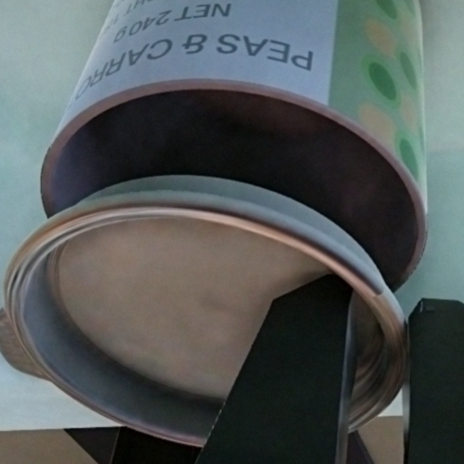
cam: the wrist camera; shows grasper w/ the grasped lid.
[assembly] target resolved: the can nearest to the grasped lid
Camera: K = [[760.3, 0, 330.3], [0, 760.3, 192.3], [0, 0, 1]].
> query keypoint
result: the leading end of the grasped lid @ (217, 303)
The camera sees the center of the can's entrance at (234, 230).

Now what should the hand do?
Swing the grasped lid's rear end 2.9 deg to the right and 4.6 deg further from the camera, pivoting on its leading end. Shift the grasped lid 11 mm nearer to the camera. Then slide it straight in.

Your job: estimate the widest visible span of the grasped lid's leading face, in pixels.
352

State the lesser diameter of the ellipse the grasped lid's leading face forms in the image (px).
217

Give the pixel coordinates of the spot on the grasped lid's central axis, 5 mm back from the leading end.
(211, 327)

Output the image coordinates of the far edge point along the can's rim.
(216, 324)

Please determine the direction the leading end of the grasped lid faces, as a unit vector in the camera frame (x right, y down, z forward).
[0.09, -0.67, 0.73]

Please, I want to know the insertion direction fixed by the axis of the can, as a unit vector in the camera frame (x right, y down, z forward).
[0.06, -0.74, 0.67]

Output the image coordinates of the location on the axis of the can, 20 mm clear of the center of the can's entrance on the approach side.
(214, 335)

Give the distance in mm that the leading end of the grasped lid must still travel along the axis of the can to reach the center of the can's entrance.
7 mm

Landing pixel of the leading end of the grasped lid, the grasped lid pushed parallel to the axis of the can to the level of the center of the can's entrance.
(224, 269)
